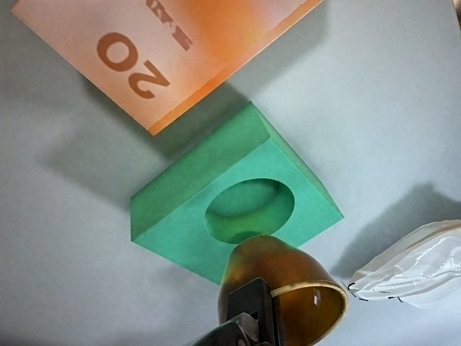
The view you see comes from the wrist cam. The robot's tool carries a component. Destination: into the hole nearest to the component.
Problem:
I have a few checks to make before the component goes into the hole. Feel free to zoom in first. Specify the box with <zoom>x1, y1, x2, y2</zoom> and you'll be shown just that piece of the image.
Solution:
<zoom>120, 50, 400, 330</zoom>
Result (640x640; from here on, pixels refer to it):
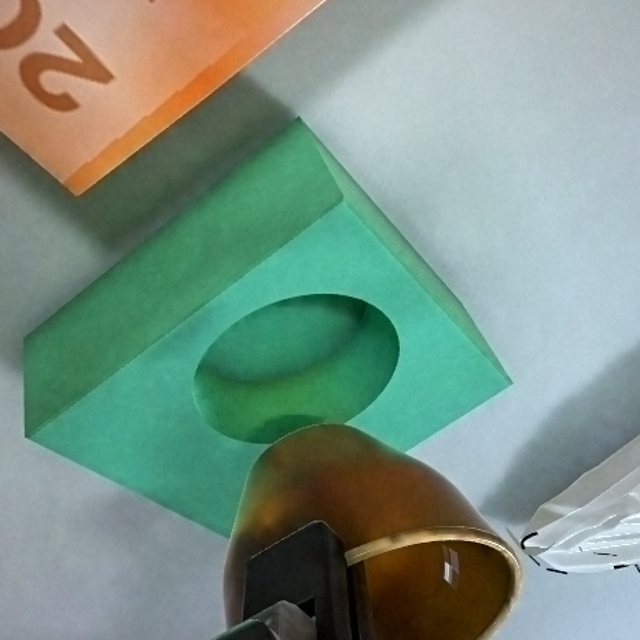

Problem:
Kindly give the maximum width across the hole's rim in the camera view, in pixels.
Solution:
214 px

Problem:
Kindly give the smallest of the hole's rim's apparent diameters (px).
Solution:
139 px

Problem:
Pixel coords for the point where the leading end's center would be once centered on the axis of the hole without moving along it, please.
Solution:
[329, 461]

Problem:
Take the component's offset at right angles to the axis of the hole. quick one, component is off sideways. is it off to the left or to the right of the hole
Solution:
to the left

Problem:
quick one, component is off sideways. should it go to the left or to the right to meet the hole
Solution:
to the right

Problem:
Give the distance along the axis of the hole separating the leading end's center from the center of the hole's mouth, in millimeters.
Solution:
34 mm

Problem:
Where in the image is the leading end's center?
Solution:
[307, 467]

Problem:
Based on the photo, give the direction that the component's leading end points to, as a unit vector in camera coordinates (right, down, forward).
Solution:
[-0.29, -0.58, 0.76]

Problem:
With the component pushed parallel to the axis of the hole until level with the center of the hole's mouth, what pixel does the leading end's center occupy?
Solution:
[278, 380]

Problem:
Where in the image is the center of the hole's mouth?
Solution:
[298, 375]

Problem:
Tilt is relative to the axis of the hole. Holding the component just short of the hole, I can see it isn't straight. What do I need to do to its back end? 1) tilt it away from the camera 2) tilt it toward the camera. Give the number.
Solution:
1

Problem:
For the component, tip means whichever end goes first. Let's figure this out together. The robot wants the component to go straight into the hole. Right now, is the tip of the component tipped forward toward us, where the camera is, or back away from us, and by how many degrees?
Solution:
Back away from us, 2 degrees.
